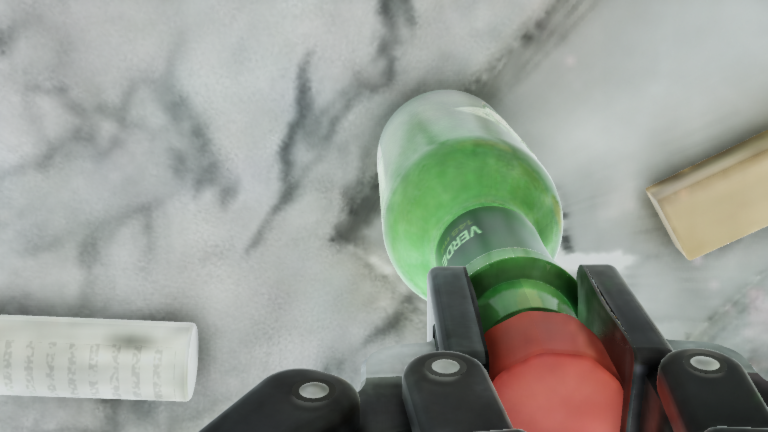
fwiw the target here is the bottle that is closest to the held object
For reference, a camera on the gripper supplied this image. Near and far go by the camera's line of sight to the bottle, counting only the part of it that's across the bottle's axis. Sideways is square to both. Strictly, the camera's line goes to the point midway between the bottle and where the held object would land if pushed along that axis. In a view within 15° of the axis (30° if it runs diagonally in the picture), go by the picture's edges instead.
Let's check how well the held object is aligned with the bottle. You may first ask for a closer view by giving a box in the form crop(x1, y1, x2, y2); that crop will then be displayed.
crop(410, 192, 650, 432)
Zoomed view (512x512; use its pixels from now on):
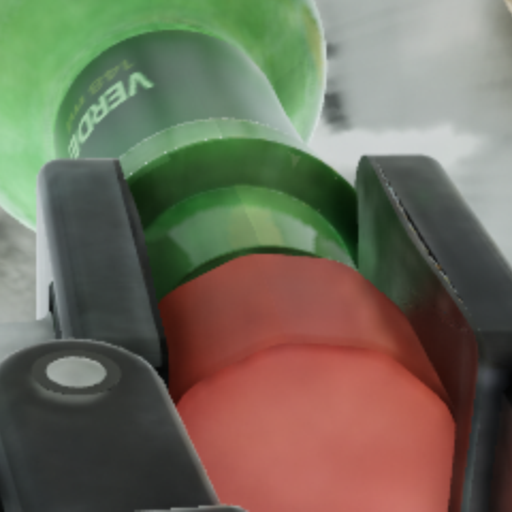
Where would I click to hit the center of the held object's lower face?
[269, 384]
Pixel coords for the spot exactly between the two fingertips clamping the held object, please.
[228, 251]
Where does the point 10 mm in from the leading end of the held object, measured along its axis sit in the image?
[294, 450]
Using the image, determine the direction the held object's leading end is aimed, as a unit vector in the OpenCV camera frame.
[-0.03, -0.33, 0.94]
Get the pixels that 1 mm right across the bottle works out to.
12.3
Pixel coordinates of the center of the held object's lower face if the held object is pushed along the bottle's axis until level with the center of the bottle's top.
[261, 365]
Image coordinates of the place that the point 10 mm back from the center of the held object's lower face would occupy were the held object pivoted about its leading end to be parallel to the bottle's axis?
[294, 444]
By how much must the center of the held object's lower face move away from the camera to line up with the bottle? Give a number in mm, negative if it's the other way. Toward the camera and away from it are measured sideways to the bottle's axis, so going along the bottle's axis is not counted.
-0.2
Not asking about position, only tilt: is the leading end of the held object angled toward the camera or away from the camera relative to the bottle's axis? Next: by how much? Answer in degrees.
3° toward
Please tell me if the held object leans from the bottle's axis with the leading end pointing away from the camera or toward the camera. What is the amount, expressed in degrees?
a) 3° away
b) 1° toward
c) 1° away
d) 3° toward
d
